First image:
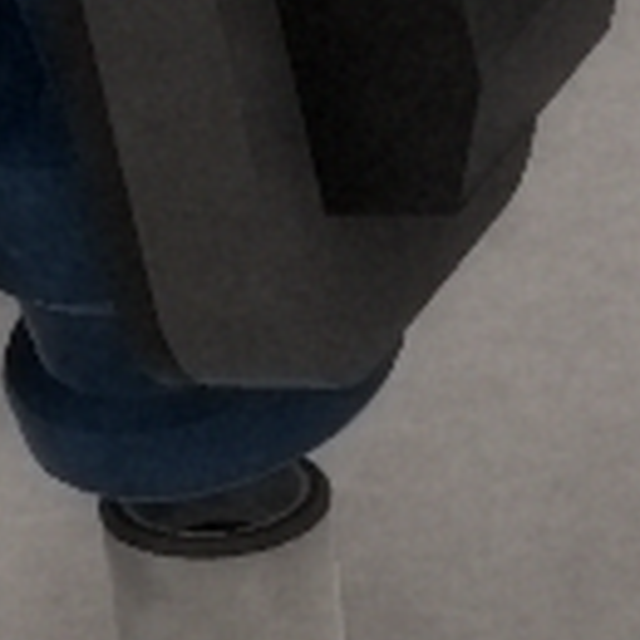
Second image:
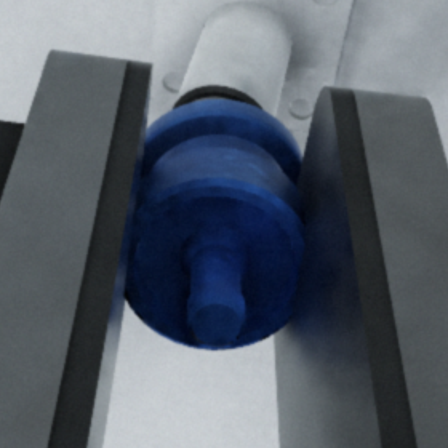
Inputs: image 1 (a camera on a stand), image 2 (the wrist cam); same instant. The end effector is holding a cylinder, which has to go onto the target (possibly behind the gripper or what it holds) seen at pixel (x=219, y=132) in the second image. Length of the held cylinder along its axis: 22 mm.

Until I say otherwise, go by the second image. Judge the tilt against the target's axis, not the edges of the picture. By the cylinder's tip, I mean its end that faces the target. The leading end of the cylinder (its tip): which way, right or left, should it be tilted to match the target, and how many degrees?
Right, 6.7°
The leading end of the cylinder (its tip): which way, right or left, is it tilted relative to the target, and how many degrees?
Left, 6.7°
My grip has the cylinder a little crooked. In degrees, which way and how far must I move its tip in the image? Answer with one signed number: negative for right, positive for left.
-6.7°
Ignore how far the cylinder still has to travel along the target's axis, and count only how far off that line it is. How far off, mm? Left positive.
-0.8 mm
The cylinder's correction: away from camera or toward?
Toward the camera.
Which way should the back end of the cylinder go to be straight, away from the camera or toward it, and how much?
Away from the camera, 14.7 degrees.
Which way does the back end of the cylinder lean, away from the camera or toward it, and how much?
Toward the camera, 14.7 degrees.
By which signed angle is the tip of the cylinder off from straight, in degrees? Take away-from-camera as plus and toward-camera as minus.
+14.7°
